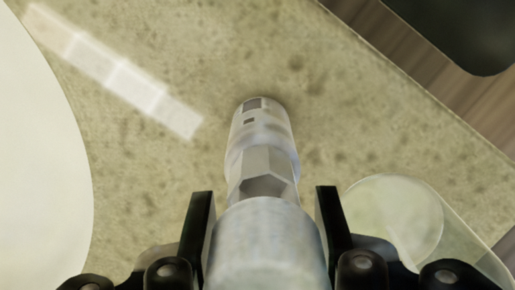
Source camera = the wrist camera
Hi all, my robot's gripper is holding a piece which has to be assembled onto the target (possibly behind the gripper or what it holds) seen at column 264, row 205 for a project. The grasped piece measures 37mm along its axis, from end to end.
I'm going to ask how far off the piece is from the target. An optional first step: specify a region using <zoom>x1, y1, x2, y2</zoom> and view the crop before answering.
<zoom>150, 70, 370, 290</zoom>
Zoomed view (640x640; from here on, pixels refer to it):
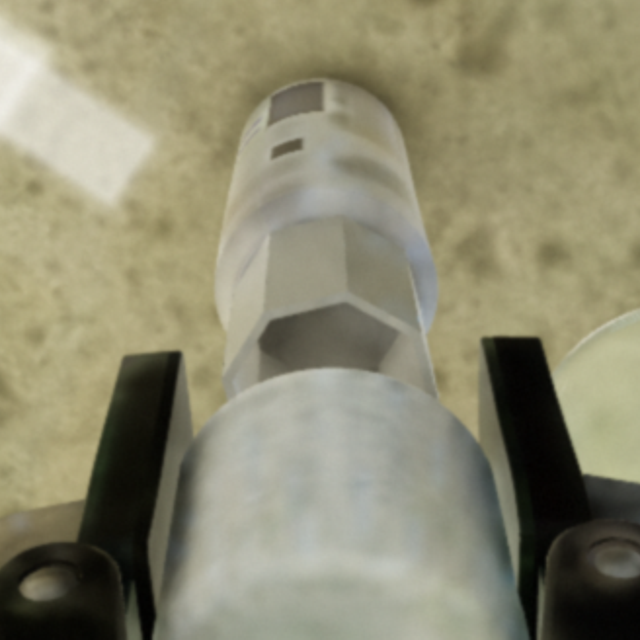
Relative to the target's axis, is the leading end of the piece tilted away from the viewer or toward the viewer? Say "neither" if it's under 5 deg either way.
neither
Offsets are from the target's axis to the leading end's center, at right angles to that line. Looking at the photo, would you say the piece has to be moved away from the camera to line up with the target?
Yes
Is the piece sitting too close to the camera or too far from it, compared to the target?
Too close
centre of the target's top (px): (331, 393)
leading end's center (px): (335, 500)
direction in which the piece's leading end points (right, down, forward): [0.02, -0.34, 0.94]
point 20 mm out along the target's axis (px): (333, 465)
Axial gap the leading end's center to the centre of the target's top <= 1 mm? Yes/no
no
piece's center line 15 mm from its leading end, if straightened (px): (338, 577)
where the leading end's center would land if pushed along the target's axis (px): (330, 366)
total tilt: 2 deg
